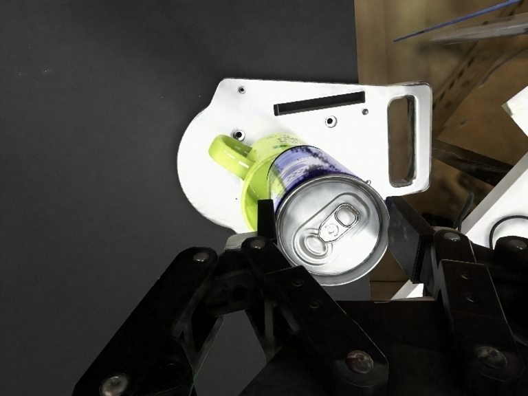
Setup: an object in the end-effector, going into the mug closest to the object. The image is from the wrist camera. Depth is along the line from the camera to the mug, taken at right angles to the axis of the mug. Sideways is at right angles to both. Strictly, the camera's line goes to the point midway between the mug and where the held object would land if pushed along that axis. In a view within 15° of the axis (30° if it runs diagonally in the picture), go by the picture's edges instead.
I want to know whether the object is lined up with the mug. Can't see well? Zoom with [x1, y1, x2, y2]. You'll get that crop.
[170, 40, 470, 340]
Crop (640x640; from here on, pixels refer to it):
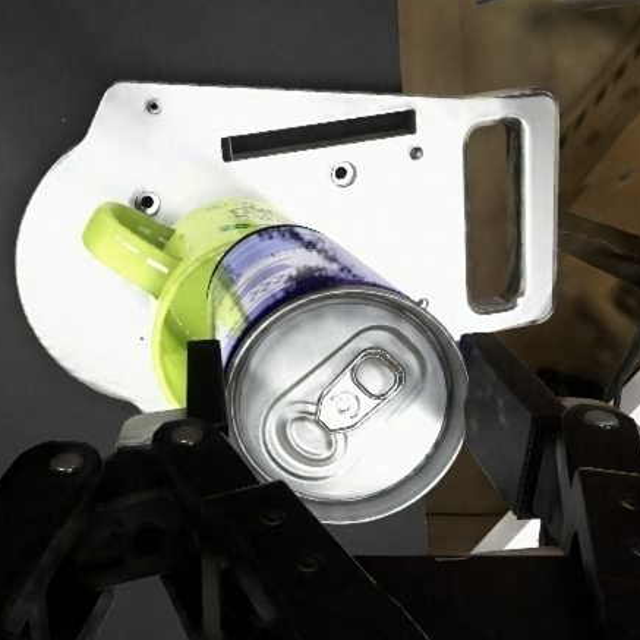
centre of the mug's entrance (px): [264, 347]
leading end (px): [283, 301]
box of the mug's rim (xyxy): [159, 244, 367, 441]
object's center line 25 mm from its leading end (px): [293, 319]
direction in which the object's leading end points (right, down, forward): [-0.02, -0.26, 0.97]
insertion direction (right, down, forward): [-0.08, -0.33, 0.94]
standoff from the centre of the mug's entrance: 28 mm
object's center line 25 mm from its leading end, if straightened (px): [298, 324]
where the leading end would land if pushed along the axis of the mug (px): [270, 280]
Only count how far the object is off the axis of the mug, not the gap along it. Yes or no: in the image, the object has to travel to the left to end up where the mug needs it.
Yes
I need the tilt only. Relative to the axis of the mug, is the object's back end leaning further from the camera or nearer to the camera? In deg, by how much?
5° nearer
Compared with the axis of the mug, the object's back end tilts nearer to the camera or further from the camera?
nearer
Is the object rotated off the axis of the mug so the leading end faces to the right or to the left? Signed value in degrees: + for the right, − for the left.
1
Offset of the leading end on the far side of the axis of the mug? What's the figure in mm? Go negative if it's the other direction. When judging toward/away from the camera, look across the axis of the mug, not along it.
-23
